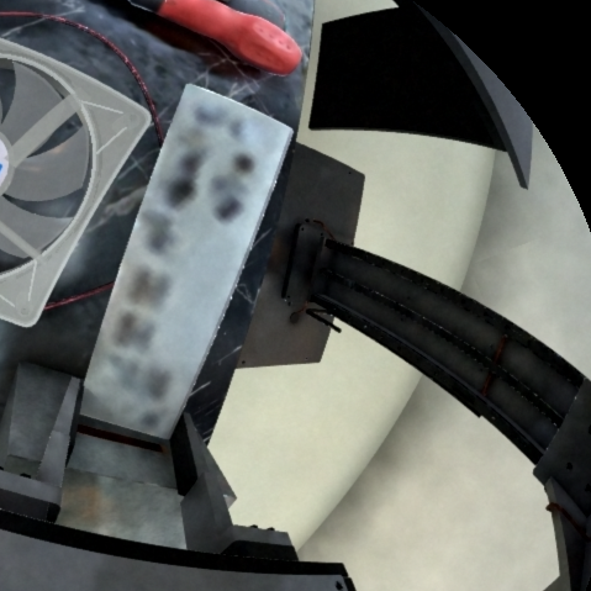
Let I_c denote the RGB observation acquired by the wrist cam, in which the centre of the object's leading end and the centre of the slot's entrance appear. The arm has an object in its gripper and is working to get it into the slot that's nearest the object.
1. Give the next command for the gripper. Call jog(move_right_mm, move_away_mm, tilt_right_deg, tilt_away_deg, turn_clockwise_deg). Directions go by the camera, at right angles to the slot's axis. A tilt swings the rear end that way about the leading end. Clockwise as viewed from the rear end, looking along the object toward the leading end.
jog(0.1, -1.6, 7, 0, -15)
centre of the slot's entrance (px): (117, 438)
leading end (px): (123, 426)
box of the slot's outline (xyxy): [67, 421, 161, 452]
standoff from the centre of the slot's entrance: 6.7 mm
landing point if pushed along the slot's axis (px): (117, 436)
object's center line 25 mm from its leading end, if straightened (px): (145, 384)
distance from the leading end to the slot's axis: 1.6 mm
